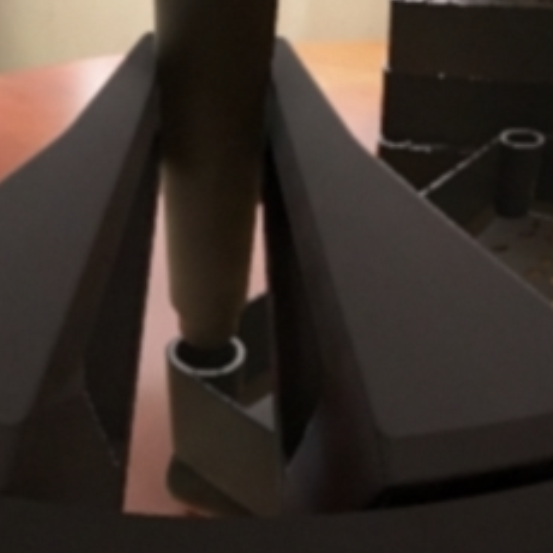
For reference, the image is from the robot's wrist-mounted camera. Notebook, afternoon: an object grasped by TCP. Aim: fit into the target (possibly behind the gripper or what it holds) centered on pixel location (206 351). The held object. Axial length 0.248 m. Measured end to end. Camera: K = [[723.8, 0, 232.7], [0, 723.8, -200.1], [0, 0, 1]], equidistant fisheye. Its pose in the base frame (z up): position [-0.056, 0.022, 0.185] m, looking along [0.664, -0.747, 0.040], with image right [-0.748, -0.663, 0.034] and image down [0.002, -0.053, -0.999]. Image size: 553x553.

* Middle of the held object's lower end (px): [207, 325]
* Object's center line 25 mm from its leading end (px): [209, 277]
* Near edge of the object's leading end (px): [207, 350]
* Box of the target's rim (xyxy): [175, 333, 236, 370]
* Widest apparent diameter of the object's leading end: 59 px
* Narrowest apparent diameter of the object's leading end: 49 px
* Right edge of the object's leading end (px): [237, 325]
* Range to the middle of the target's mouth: 18.1 cm
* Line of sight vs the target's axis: 49 degrees
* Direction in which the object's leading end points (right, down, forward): [-0.03, 0.91, 0.40]
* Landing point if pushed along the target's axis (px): [207, 344]
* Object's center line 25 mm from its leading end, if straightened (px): [210, 239]
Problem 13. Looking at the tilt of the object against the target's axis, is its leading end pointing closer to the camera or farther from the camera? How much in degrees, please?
26 degrees farther
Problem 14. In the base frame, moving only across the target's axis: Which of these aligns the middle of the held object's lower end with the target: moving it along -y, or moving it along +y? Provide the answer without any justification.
+y
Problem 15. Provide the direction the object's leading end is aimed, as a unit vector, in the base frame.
[0.30, -0.33, -0.90]
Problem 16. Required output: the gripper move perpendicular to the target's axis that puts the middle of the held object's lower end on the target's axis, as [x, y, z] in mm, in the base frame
[-1.7, 2.2, 0.0]
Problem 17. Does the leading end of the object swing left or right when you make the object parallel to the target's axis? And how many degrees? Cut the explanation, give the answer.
0 degrees
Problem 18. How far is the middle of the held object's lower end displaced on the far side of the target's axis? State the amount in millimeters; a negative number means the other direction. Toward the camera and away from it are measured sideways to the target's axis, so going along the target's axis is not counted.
3
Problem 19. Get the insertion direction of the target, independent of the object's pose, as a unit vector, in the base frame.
[0.00, 0.00, -1.00]
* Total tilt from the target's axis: 26 degrees
